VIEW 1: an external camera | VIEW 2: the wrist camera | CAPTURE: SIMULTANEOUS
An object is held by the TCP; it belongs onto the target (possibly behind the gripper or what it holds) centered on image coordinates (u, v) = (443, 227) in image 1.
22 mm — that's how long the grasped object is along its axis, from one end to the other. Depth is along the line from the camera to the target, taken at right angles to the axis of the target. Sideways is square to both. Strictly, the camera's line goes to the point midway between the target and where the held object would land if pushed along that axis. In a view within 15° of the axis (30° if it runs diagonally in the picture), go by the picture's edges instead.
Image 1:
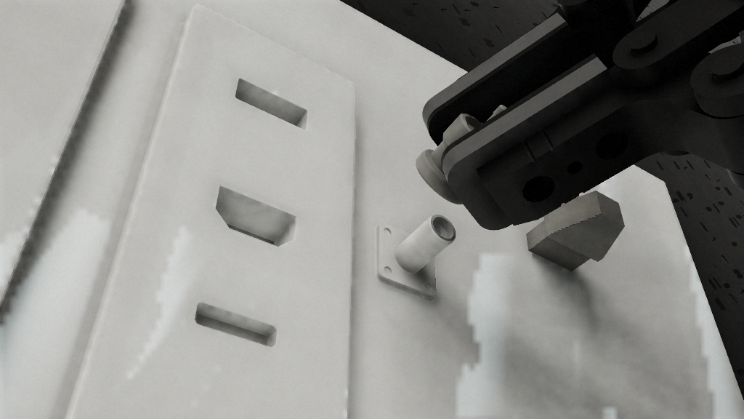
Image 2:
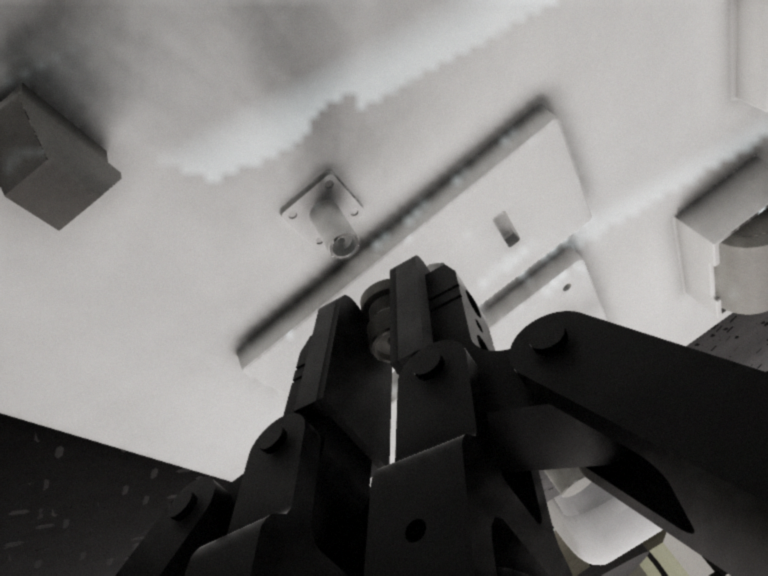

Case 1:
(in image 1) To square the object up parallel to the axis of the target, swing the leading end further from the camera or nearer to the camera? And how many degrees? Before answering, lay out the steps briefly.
If it were straight, the object would be seen about 56° from end-on
It's seen about 72° from end-on
Its back end leans 72 - 56 = 16° further from the camera, so its leading end points nearer to the camera
=> Further, 16 degrees
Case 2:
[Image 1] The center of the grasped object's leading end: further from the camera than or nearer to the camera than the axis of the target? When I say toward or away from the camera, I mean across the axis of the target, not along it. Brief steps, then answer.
Image 1: leading end at x=439, y=181, target at x=443, y=227
Image 2: leading end at x=389, y=298, target at x=344, y=246
Let g be the gap along the axis, d the offset away from image 1's camera, and s the offset downward in image 1
s ≈ -8.5 mm
In image 1 it looks 6.2 mm out along the axis: 0.81 g + 0.59 d + 0.02 s = 6.2
In image 2 it looks 2.8 mm across the axis (right is positive): -0.9 d + 0.44 s = 2.8
Solving: g = 13.2 mm, d = -7.3 mm
=> Nearer
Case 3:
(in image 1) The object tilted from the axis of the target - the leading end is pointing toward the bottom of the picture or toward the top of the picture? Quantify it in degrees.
Down, 3 degrees
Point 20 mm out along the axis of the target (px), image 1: x=496, y=180
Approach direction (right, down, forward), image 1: [-0.54, 0.55, 0.64]
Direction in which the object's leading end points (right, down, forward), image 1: [-0.62, 0.68, 0.40]
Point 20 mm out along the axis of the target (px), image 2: x=375, y=297
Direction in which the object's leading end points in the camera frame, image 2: [-0.14, -0.71, 0.69]
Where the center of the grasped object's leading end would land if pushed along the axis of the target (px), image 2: x=369, y=266
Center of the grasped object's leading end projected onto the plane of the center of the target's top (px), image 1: x=406, y=213
